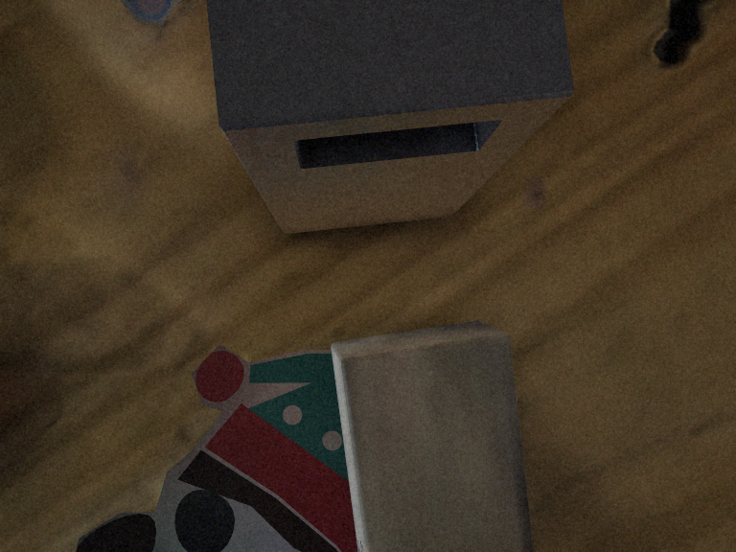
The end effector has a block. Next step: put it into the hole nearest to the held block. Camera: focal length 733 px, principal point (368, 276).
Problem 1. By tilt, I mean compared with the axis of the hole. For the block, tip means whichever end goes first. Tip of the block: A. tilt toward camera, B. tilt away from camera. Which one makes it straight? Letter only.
B
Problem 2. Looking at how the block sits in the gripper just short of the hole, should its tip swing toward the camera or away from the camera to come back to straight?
Its tip should swing 9° away from the camera.
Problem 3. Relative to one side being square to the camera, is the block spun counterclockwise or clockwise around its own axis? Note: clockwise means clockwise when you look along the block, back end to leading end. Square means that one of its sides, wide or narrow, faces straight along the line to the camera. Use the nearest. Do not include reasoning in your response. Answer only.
clockwise
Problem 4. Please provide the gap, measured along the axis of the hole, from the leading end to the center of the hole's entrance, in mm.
26 mm
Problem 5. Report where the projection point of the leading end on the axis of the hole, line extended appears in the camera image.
(416, 340)
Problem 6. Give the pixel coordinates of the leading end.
(415, 337)
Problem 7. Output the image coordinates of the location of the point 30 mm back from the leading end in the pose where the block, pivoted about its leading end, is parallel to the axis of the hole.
(439, 541)
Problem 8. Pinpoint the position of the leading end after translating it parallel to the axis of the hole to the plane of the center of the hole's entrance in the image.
(396, 169)
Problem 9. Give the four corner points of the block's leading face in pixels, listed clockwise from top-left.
(329, 342), (479, 319), (511, 333), (340, 360)
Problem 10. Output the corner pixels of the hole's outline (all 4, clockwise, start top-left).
(293, 140), (503, 119), (479, 150), (300, 169)
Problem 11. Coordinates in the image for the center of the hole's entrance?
(394, 146)
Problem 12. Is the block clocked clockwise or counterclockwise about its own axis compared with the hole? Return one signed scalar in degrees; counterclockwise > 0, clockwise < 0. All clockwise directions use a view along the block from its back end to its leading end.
-6
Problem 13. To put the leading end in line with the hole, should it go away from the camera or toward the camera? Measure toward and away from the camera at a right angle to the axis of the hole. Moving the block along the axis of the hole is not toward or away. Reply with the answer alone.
toward
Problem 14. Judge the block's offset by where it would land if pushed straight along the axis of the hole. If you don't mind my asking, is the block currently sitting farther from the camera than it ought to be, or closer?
farther
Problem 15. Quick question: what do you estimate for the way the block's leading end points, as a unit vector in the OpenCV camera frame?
[-0.13, -0.99, -0.10]
